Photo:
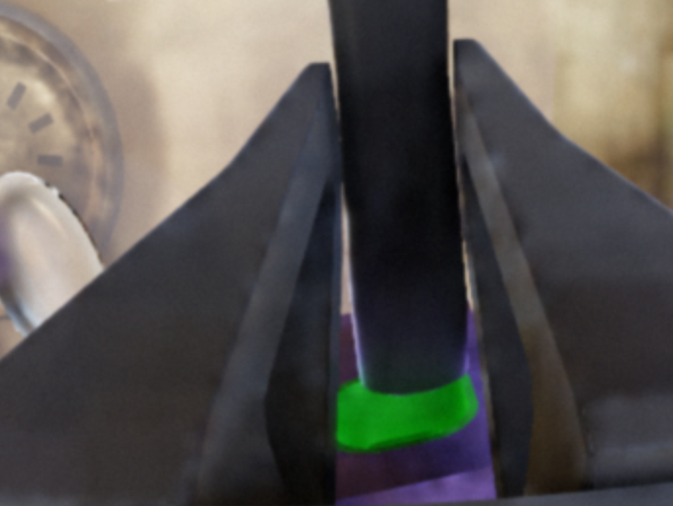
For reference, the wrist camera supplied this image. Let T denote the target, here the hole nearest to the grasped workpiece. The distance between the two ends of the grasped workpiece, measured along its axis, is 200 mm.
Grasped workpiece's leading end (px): (414, 381)
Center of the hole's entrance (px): (397, 406)
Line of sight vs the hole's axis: 45°
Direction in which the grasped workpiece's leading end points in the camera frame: [0.06, 0.86, 0.51]
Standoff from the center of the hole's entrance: 1.8 mm
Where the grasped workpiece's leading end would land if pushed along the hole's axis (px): (415, 389)
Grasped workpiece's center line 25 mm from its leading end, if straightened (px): (390, 258)
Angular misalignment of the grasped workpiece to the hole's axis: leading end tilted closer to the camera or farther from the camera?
Farther
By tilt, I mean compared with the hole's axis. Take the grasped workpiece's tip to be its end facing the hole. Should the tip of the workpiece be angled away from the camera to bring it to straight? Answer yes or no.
no
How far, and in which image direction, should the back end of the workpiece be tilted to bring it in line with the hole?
5° to the left
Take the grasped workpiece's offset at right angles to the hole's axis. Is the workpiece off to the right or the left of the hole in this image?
The right
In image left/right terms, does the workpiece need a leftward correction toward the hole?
Yes
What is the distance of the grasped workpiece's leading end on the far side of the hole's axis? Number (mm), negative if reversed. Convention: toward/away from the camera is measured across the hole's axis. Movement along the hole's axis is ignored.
+3.2
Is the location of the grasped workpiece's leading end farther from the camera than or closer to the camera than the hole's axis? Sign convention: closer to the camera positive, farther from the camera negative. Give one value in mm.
-3.2
